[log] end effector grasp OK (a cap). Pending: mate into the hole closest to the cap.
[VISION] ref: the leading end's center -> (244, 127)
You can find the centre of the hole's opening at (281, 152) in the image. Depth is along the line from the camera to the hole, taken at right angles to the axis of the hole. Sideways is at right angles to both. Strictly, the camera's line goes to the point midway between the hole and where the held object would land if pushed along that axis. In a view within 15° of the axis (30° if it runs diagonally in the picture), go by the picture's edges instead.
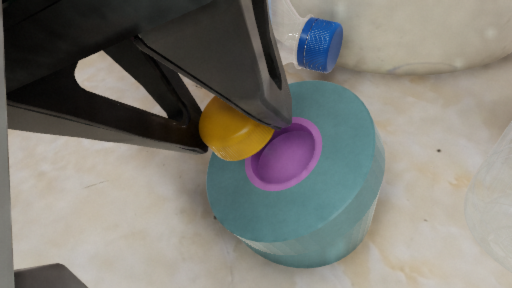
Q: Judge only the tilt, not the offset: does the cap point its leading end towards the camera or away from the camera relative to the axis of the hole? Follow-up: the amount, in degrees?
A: 0 degrees
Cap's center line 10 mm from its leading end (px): (230, 113)
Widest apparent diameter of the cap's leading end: 76 px
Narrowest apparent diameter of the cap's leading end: 51 px
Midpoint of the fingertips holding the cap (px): (239, 124)
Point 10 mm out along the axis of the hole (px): (271, 140)
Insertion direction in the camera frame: [0.48, 0.52, 0.70]
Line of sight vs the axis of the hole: 42 degrees

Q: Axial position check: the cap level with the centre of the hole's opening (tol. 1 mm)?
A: No
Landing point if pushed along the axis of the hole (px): (272, 158)
